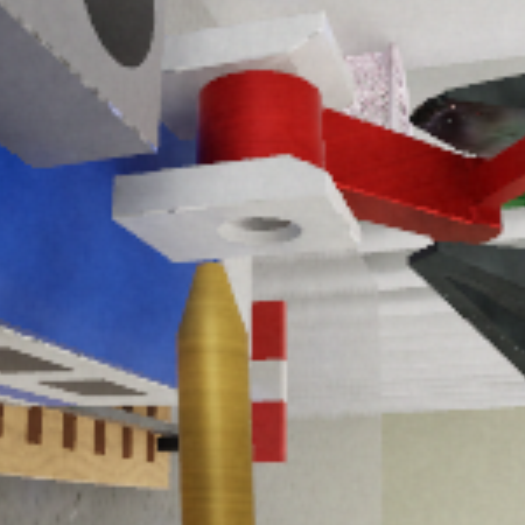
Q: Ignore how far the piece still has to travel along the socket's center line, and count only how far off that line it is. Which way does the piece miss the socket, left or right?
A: left
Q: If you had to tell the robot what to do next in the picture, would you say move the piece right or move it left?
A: I'd say move it right.
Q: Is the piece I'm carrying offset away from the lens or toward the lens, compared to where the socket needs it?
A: It's offset toward the lens.
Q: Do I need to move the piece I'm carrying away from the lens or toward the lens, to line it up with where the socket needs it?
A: I need to move it away from the lens.
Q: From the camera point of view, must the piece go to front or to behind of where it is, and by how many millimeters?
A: To behind, 18 mm
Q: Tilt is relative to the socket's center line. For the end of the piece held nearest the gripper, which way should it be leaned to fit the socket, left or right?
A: left
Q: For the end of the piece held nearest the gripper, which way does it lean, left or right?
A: right
